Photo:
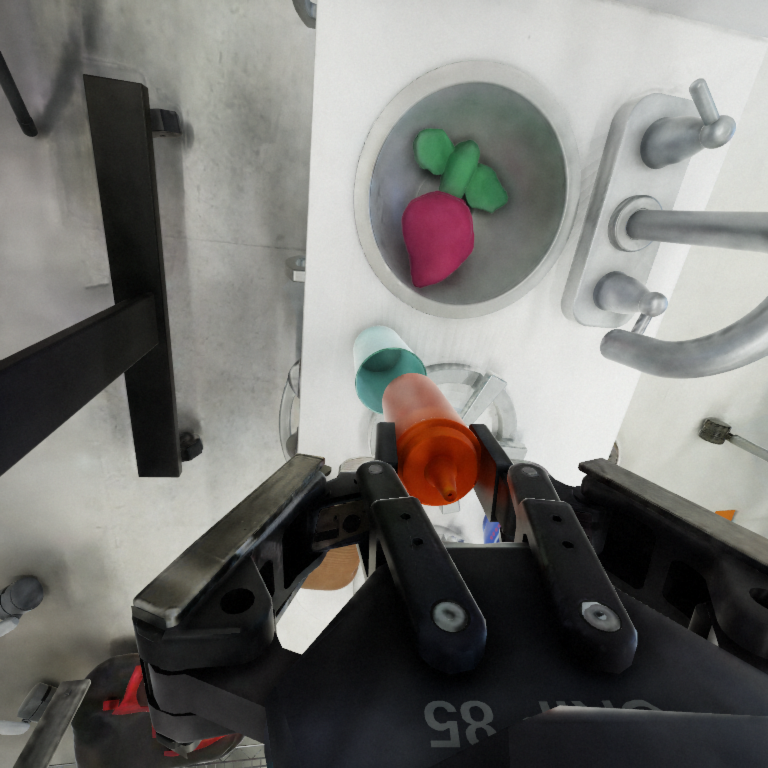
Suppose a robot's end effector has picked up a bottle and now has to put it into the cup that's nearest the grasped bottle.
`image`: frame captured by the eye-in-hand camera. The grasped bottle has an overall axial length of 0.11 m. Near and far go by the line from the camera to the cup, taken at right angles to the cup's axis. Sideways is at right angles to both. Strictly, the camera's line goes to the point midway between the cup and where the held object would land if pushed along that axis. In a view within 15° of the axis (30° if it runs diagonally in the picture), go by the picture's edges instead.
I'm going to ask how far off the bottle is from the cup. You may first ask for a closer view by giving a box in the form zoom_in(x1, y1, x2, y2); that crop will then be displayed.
zoom_in(250, 210, 600, 560)
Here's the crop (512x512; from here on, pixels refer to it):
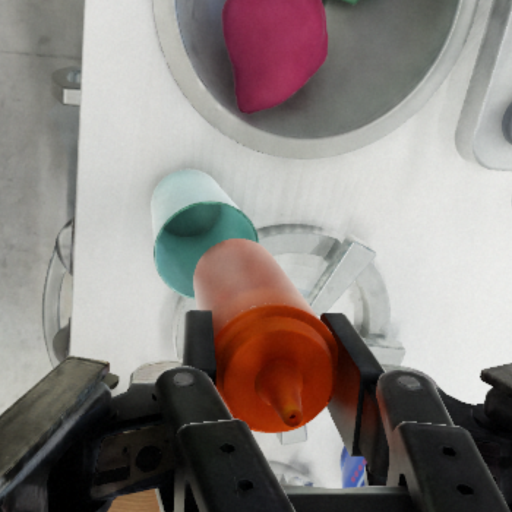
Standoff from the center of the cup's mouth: 32.2 mm
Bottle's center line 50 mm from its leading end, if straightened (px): (268, 349)
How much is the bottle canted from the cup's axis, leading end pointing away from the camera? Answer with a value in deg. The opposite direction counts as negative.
11
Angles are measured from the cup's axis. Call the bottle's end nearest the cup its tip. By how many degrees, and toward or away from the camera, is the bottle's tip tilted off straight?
11 degrees, away from the camera.
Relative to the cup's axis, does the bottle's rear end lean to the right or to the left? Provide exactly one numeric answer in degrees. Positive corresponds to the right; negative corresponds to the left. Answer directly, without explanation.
-1
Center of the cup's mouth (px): (207, 252)
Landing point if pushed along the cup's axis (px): (221, 248)
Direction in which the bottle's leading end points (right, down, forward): [-0.05, -0.23, 0.97]
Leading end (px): (236, 279)
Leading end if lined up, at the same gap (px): (220, 285)
